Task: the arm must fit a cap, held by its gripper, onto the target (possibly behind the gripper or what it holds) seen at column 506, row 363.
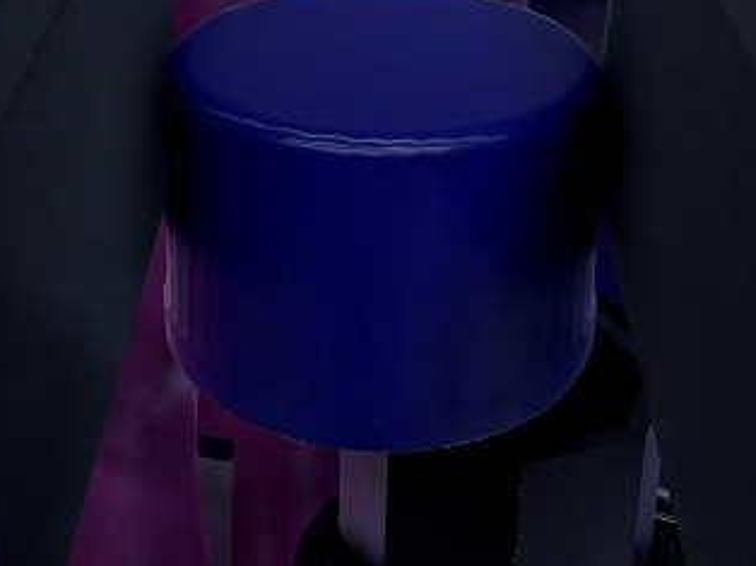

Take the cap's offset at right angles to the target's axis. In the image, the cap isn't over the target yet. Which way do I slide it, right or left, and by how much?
Right, 9.0 mm
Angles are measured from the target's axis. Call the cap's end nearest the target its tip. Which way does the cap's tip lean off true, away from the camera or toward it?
Away
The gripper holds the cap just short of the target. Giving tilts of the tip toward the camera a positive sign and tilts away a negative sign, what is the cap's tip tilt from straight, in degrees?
-6°
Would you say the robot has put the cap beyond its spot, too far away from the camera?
No
